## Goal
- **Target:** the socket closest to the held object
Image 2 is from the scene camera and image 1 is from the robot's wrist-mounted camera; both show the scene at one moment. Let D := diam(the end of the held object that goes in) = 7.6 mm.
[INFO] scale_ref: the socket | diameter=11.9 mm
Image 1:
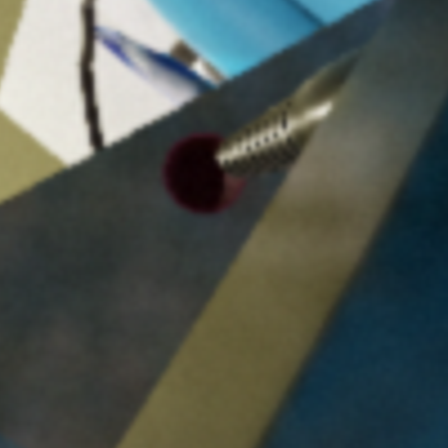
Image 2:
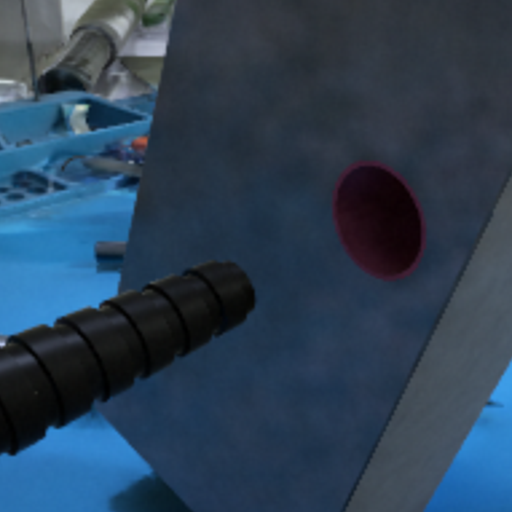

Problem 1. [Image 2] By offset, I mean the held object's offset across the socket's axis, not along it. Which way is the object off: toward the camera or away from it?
Away from the camera, 1.3 mm.

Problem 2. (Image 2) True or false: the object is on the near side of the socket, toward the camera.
False

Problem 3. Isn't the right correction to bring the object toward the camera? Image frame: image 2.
Yes

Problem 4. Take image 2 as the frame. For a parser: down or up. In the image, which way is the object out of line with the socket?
down

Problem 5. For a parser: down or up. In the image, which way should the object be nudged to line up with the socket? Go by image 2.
up

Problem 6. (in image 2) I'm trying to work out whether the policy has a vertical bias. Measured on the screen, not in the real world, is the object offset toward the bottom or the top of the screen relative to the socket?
Bottom

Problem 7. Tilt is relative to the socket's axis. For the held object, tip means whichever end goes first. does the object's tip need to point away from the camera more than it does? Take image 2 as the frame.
yes

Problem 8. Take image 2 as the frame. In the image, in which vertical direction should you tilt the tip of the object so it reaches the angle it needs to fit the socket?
Down
